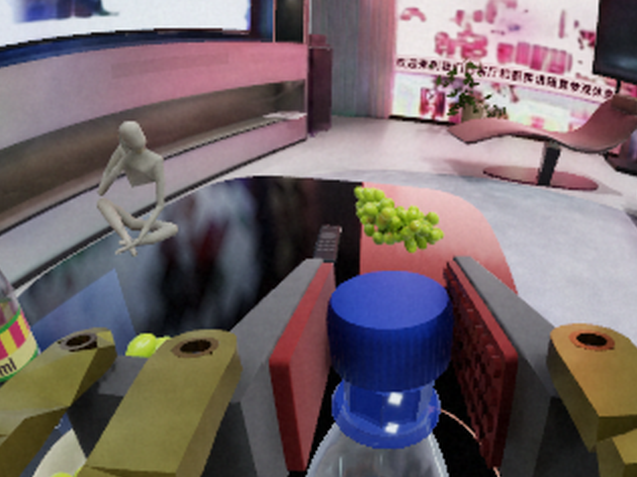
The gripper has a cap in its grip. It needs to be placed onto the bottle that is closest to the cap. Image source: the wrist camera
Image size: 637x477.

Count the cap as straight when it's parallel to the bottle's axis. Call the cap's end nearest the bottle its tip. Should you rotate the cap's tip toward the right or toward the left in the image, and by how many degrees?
Toward the left, 5°

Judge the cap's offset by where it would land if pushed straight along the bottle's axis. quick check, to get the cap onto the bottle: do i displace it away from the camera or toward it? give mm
away from the camera, 2.9 mm

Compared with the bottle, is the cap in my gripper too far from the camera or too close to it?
It's too close to the camera.

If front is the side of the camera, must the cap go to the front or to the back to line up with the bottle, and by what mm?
To the back, 2.9 mm.

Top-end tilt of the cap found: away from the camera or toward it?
The top end is tilted 3° away from the camera.
